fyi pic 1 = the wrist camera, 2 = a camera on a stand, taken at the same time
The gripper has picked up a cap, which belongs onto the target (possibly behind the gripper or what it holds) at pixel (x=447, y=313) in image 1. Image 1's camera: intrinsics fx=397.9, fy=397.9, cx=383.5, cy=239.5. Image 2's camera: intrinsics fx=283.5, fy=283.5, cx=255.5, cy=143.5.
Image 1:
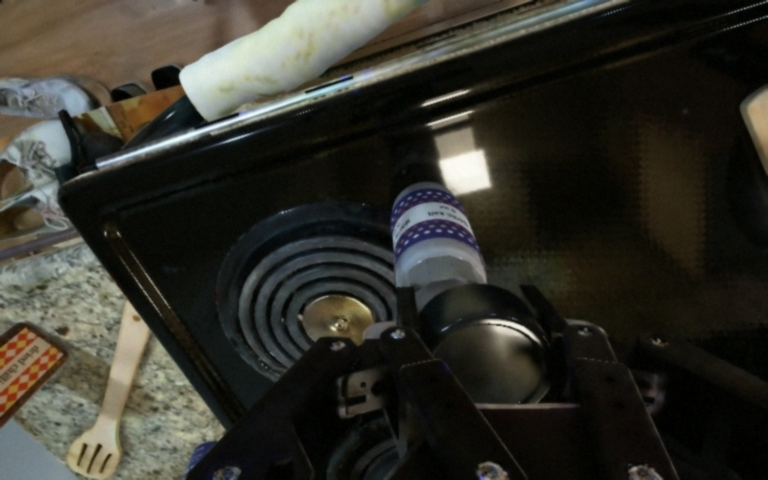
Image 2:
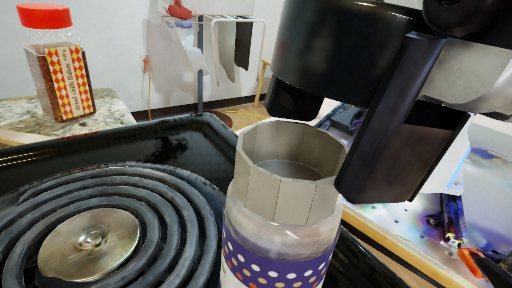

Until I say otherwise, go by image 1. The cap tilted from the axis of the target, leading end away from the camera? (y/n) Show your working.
If it were straight, the cap would be seen about 43° from end-on
It's seen about 37° from end-on
Its tail end leans 43 - 37 = 6° towards the camera, so its leading end points away from the camera
So: yes
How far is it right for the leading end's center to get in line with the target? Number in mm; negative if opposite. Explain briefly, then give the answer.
Leading end at (472, 334), target at (447, 313)
Gap along the axis ≈ 23.4 mm
Pushed straight on, it lands at (462, 297)
Its miss has a component of 18.3 px right
Scale that way ≈ 2.34 px/mm
Offset = 18.3 / 2.34 = 7.8 mm
So: -7.8
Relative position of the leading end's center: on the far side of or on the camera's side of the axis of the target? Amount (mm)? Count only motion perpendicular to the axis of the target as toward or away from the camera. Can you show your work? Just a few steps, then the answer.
Image 1: leading end at (472, 334), target at (447, 313)
Image 2: leading end at (344, 85), target at (294, 146)
Let g be the gap along the axis, d the offset away from image 1's camera, and s the offset to the right in image 1
s ≈ 7.8 mm
In image 1 it looks 9.3 mm out along the axis: 0.63 g + 0.77 d - 0.03 s = 9.3
In image 2 it looks 20.0 mm out along the axis: 0.86 g - 0.36 d - 0.35 s = 20.0
Solving: g = 23.5 mm, d = -6.9 mm
So: camera's side, 6.9 mm
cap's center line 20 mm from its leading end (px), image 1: (484, 370)
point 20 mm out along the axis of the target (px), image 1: (454, 345)
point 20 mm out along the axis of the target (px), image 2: (305, 90)
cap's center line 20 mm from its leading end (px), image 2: (371, 10)
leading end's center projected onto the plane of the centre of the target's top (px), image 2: (325, 153)
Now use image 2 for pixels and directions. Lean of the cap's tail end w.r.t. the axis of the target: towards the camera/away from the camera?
away
